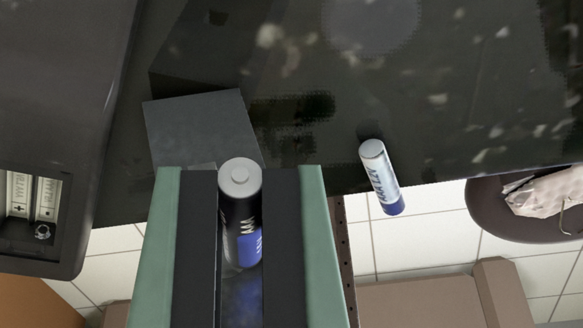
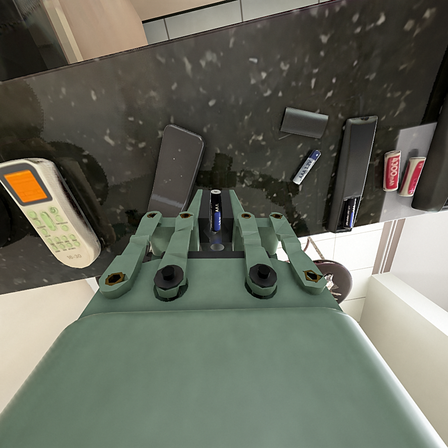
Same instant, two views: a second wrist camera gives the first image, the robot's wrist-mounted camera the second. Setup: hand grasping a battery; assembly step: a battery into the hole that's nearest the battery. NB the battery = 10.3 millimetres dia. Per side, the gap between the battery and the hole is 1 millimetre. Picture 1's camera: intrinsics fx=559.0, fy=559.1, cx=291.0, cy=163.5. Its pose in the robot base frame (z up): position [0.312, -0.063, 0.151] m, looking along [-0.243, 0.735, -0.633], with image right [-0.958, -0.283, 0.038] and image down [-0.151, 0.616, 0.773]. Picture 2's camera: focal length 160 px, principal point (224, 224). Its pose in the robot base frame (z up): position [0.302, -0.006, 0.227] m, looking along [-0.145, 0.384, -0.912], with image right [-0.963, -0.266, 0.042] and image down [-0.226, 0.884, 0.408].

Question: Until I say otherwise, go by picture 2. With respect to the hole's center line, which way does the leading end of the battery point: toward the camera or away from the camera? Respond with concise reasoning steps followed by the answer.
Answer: If it were straight, the battery would be seen about 64° from end-on
It's seen about 54° from end-on
Its back end leans 64 - 54 = 10° toward the camera, so its leading end points away from the camera
So: Away
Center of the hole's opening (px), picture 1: (224, 258)
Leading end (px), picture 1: (243, 252)
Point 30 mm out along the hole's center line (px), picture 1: (221, 193)
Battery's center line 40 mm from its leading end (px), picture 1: (240, 184)
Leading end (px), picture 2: (215, 229)
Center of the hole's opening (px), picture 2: (210, 232)
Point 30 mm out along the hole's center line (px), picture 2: (210, 205)
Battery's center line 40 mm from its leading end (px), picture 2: (215, 194)
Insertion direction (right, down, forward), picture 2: [-0.05, 0.91, 0.41]
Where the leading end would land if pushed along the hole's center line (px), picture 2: (215, 232)
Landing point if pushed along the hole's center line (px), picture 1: (243, 257)
